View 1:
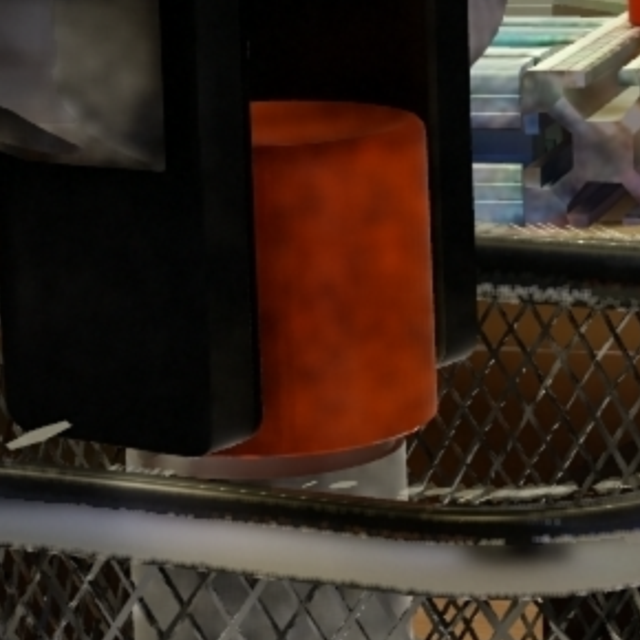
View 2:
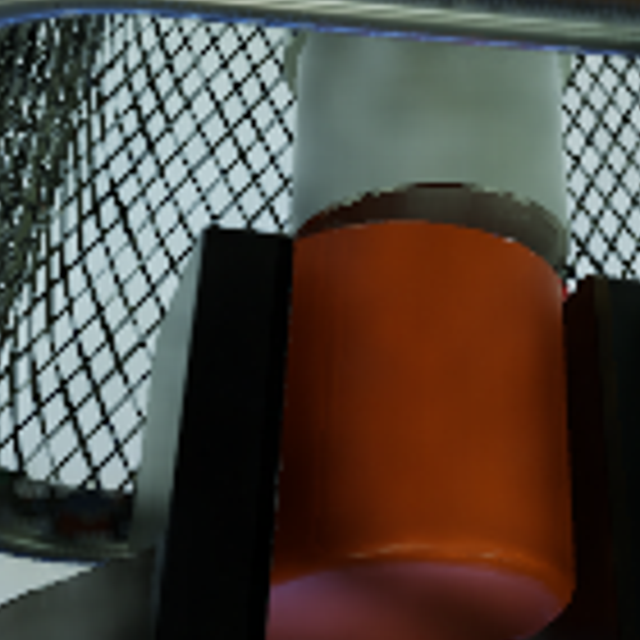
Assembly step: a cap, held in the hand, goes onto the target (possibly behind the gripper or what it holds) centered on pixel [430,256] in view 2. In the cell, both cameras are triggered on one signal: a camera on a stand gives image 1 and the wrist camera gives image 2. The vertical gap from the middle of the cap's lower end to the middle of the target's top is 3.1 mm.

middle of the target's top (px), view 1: (266, 443)
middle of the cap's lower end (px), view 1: (275, 416)
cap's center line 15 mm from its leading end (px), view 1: (268, 242)
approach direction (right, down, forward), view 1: [0.03, 0.99, 0.17]
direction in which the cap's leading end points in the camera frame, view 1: [0.03, 0.98, 0.18]
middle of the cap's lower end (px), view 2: (400, 300)
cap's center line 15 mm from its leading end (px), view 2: (396, 478)
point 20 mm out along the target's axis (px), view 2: (431, 492)
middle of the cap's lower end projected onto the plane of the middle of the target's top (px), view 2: (400, 267)
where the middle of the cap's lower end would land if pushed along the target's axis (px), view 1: (277, 451)
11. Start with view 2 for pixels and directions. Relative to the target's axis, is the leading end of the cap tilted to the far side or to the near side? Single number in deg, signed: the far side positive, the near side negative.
0
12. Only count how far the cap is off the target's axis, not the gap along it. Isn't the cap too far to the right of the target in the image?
No
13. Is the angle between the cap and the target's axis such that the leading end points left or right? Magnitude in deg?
right, 1°
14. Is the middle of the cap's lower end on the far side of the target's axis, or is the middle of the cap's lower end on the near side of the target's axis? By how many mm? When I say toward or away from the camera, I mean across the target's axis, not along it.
far side, 1.9 mm
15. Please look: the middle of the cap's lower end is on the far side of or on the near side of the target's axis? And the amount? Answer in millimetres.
far side, 1.9 mm
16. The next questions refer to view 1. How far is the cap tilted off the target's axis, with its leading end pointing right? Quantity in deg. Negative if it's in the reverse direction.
0
